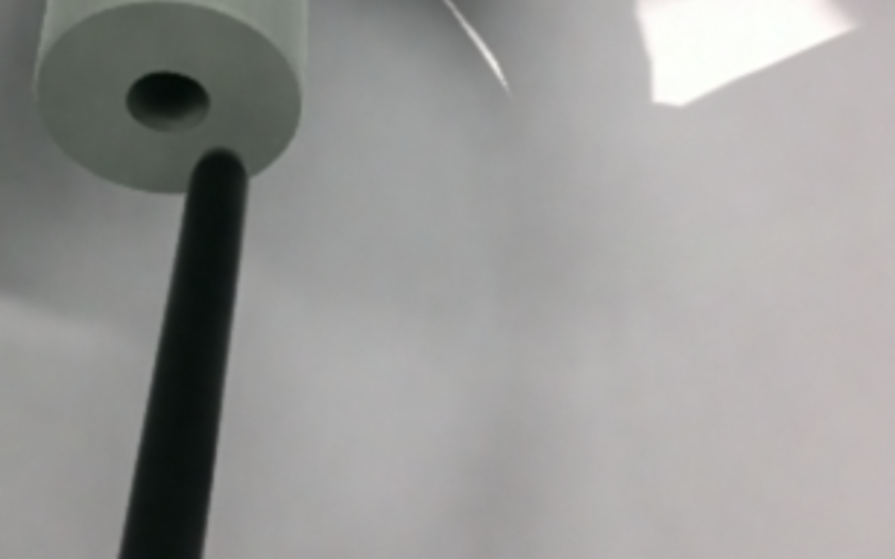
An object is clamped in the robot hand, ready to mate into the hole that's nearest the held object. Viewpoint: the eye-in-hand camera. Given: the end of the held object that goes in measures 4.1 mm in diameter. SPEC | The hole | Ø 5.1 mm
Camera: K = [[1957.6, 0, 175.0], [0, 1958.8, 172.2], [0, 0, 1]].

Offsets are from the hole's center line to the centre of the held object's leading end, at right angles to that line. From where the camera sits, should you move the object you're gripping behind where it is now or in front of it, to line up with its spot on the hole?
In front
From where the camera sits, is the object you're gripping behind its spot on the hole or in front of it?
Behind
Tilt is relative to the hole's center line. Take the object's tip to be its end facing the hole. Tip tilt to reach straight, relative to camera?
2° toward the camera.
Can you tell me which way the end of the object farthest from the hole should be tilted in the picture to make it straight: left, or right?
Right
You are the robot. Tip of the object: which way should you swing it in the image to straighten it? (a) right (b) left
b
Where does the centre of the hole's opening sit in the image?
(168, 102)
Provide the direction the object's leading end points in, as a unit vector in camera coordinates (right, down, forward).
[0.13, -0.69, 0.71]
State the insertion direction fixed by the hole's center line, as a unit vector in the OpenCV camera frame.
[0.07, -0.72, 0.70]
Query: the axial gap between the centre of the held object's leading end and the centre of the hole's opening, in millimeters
2.8 mm
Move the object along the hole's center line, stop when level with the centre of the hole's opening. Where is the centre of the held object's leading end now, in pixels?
(225, 128)
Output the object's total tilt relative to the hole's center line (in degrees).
4 deg
